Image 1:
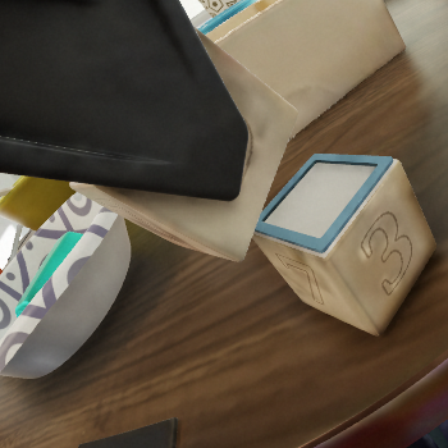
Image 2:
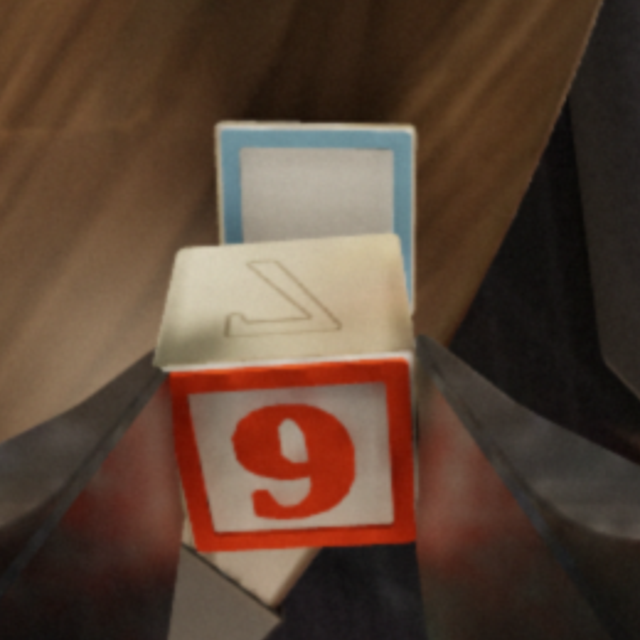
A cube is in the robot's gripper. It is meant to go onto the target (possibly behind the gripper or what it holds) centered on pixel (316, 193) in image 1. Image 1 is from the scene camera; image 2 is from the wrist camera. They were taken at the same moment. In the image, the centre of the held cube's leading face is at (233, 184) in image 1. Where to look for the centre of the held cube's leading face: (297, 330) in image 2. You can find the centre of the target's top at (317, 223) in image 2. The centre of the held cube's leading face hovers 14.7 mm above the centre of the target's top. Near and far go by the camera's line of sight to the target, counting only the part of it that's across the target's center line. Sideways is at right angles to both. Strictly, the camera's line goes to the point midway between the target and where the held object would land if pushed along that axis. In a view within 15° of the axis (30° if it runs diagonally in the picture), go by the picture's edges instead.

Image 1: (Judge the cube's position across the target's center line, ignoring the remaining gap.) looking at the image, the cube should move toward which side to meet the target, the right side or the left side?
the right side
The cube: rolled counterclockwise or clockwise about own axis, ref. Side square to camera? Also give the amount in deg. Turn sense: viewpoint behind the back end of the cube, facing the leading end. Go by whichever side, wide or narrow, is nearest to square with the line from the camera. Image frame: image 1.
Counterclockwise, 15°
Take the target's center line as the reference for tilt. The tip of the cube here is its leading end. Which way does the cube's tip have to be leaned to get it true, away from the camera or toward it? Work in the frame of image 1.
Toward
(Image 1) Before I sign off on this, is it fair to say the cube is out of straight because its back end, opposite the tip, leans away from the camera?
No
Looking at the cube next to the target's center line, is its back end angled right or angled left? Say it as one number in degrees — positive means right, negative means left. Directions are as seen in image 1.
-20
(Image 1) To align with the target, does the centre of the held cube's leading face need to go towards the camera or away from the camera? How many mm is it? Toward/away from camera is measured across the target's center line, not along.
Away, 2.5 mm
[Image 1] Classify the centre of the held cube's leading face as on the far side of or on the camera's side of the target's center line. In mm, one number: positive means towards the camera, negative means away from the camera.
+2.5
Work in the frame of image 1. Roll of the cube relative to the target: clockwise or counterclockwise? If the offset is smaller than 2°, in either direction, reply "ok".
Counterclockwise
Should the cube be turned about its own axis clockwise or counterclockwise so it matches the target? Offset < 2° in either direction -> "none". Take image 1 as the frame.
Clockwise
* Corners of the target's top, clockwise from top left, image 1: (314, 153), (397, 154), (321, 251), (245, 228)
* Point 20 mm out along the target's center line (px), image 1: (268, 123)
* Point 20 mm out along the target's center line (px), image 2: (319, 243)
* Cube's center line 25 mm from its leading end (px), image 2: (294, 447)
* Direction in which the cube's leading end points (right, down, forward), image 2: [0.03, -0.61, 0.79]
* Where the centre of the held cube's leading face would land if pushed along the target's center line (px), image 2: (297, 308)
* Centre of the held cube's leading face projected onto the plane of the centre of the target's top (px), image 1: (272, 233)
